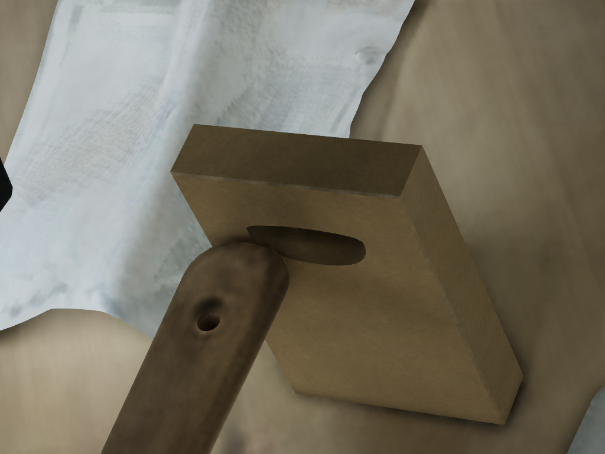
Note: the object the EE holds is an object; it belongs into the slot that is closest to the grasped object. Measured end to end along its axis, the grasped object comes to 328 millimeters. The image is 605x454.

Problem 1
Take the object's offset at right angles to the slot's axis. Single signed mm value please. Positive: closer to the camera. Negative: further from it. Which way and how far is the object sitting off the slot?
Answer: -11.4
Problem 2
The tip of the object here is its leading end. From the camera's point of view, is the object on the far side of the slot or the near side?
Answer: The far side
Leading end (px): (253, 254)
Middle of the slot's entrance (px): (309, 246)
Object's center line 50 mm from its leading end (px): (174, 421)
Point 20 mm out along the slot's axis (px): (279, 312)
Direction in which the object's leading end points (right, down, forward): [0.36, -0.78, 0.52]
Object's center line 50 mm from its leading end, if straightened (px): (174, 423)
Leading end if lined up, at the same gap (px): (306, 253)
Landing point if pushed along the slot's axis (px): (256, 247)
